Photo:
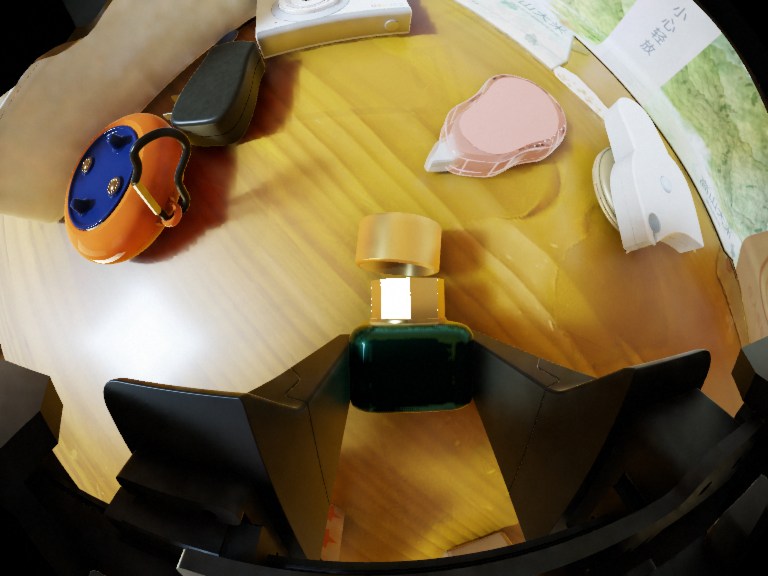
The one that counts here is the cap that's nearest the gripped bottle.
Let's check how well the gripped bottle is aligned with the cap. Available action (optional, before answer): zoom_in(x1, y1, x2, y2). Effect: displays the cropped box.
zoom_in(280, 200, 530, 450)
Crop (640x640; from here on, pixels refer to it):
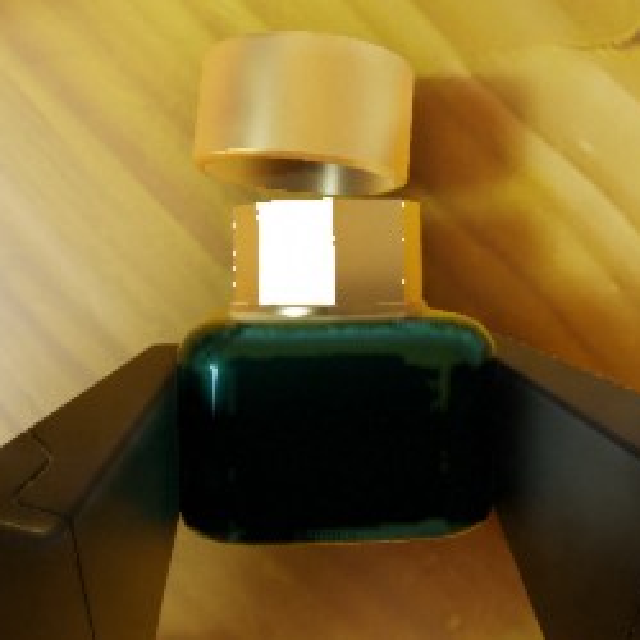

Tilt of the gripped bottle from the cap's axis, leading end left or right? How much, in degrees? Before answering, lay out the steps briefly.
Leading end at (326, 202)
30 mm back along its center line: (328, 421)
If it were straight, that would be at (306, 422)
The difference has a component of 22.7 px right
At about 7.35 px/mm, that's 22.7 / 7.35 = 3.1 mm
Its tail end leans asin(3.1 / 30) = 6° that way, so its leading end points left
Answer: 6° left

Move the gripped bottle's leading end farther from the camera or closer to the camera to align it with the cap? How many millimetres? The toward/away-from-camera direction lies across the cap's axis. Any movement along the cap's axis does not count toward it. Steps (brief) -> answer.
Leading end at (326, 202), cap at (298, 177)
Gap along the axis ≈ 3.7 mm
Pushed straight in, it lands at (329, 176)
Its miss has a component of 4.3 px closer to the camera
Scale that way ≈ 1.24 px/mm
Offset = 4.3 / 1.24 = 3.5 mm
Answer: 3.5 mm farther

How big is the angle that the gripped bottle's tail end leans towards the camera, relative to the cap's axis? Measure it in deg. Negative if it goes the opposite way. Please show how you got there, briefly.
If it were straight, the gripped bottle would be seen about 82° from end-on
It's seen about 85° from end-on
Its tail end leans 85 - 82 = 3° farther from the camera, so its leading end points closer to the camera
Answer: -3
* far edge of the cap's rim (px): (299, 192)
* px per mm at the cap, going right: 7.1
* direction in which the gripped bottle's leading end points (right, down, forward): [-0.01, -1.00, 0.06]
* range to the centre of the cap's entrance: 11.3 cm
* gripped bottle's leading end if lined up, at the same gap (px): (296, 203)
